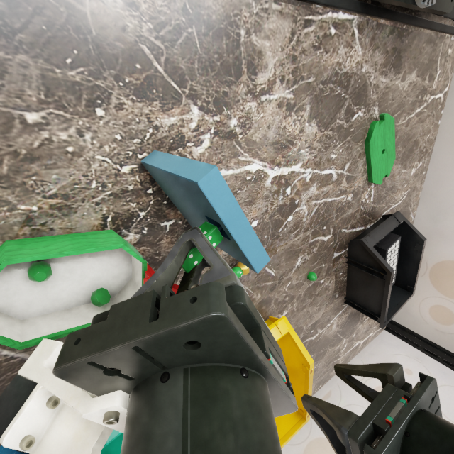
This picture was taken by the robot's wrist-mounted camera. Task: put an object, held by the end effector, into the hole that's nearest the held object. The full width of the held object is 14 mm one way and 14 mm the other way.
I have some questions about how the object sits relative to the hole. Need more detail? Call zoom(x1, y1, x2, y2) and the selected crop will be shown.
zoom(160, 190, 260, 290)
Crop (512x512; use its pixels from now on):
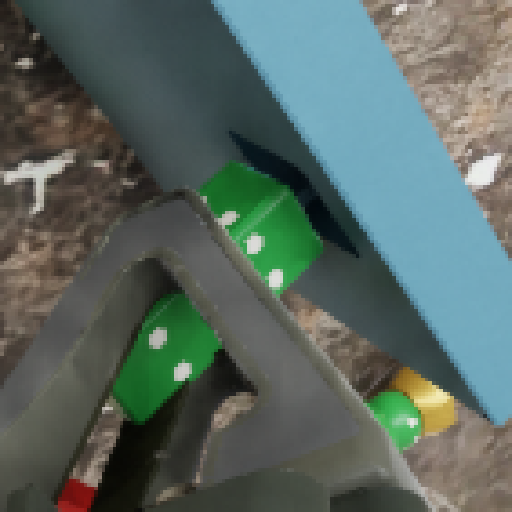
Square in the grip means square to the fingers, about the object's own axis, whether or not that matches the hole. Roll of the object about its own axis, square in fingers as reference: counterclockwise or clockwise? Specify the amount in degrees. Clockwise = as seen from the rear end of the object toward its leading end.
Clockwise, 1 degree
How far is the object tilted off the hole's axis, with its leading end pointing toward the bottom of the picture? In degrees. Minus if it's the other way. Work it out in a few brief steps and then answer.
Leading end at (279, 202)
20 mm back along its center line: (178, 300)
If it were straight, that would be at (178, 302)
The difference has a component of 1.4 px toward the top of the picture
At about 7.32 px/mm, that's 1.4 / 7.32 = 0.2 mm
Its rear end leans asin(0.2 / 20) = 1° that way, so its leading end points toward the bottom of the picture
Final answer: 1
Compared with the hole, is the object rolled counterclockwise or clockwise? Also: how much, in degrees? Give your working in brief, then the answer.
Across its leading end, its midline runs from (258, 167) to (299, 236)
Matched to the hole, that would run from (258, 167) to (300, 236)
So it's rolled about 1° clockwise
Final answer: Clockwise, 1 degree
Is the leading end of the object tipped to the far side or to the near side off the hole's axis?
Far side
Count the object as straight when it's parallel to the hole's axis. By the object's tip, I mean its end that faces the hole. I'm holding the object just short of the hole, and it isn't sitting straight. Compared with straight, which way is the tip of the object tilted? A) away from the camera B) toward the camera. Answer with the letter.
A
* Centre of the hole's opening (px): (293, 193)
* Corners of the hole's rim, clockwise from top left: (223, 126), (300, 168), (364, 261), (287, 216)
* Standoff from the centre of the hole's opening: 1.6 mm
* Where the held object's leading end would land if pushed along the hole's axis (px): (287, 194)
